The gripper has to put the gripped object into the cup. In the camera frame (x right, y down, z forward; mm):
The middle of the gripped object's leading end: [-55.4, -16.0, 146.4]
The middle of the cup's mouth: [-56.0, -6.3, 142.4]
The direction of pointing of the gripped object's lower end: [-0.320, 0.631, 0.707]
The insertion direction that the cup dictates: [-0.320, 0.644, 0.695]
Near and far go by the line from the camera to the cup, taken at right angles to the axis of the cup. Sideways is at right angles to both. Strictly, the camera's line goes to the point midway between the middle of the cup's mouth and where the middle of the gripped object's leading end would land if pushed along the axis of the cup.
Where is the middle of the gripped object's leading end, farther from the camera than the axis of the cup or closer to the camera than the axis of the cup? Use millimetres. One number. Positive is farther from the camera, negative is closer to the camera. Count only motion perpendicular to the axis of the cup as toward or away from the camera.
9.8

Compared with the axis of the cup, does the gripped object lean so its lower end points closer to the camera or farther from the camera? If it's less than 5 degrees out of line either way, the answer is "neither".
neither

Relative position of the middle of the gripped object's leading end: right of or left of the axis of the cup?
Right
